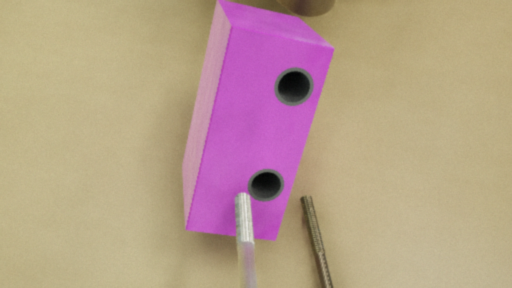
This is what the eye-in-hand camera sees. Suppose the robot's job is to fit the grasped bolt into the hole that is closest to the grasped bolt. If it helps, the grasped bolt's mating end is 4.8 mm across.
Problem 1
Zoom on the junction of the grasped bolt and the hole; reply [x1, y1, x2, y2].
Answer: [140, 138, 290, 288]
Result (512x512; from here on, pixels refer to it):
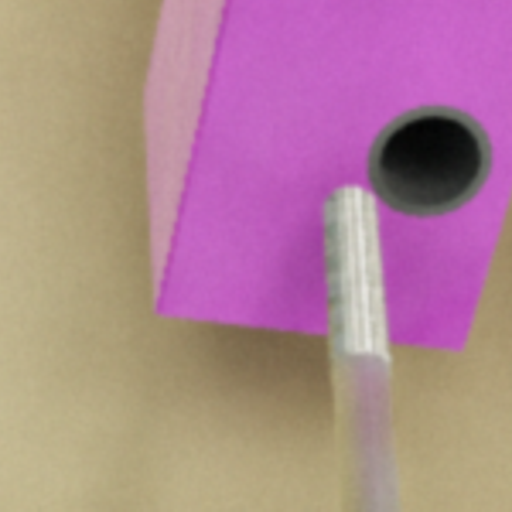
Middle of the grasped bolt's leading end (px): (349, 205)
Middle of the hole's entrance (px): (430, 161)
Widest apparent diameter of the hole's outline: 103 px
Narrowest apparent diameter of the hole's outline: 88 px
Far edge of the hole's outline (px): (442, 204)
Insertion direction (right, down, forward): [-0.15, -0.42, 0.90]
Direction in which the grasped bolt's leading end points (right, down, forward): [-0.06, -0.44, 0.90]
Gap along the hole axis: 2.7 mm
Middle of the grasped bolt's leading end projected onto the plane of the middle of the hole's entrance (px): (345, 190)

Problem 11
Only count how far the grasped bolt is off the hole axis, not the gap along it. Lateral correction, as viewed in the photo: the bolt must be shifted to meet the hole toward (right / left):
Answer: Right

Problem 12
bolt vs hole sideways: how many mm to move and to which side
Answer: 8.0 mm, right

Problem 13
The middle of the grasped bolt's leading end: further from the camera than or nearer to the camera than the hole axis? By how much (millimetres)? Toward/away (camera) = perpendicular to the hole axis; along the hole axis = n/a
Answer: Further, 0.3 mm
